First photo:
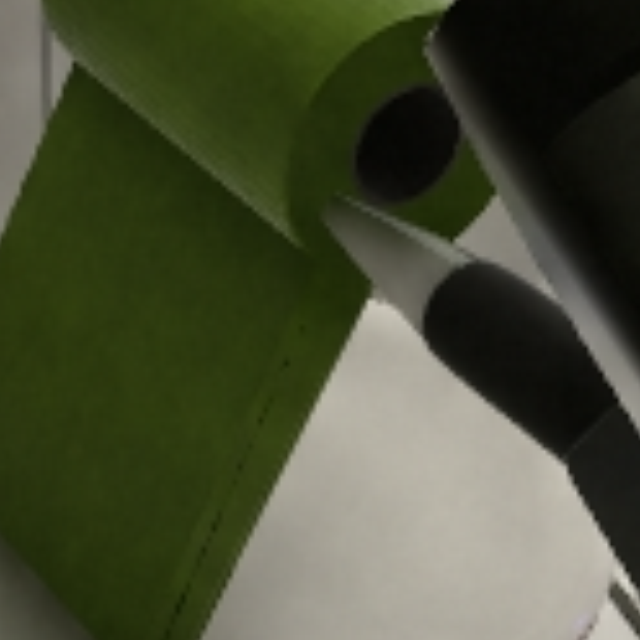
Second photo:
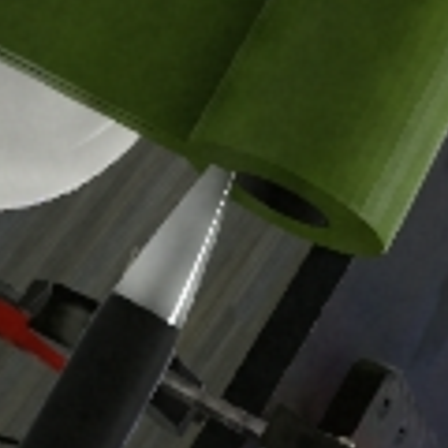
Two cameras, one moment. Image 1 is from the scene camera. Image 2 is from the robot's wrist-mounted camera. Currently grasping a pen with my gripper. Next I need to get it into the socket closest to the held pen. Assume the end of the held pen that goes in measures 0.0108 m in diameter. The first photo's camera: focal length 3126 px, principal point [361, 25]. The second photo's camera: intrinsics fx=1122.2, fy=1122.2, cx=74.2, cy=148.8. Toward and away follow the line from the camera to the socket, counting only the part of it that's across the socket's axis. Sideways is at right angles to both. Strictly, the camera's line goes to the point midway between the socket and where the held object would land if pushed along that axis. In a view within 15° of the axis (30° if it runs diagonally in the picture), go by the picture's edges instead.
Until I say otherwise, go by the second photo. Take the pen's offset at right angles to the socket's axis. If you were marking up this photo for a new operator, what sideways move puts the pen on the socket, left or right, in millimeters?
Right, 7.8 mm
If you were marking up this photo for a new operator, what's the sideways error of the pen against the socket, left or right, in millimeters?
Left, 7.8 mm
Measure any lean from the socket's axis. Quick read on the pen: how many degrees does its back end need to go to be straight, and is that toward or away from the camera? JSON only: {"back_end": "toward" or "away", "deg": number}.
{"back_end": "toward", "deg": 4}
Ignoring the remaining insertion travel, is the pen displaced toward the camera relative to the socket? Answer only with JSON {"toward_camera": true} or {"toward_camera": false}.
{"toward_camera": true}
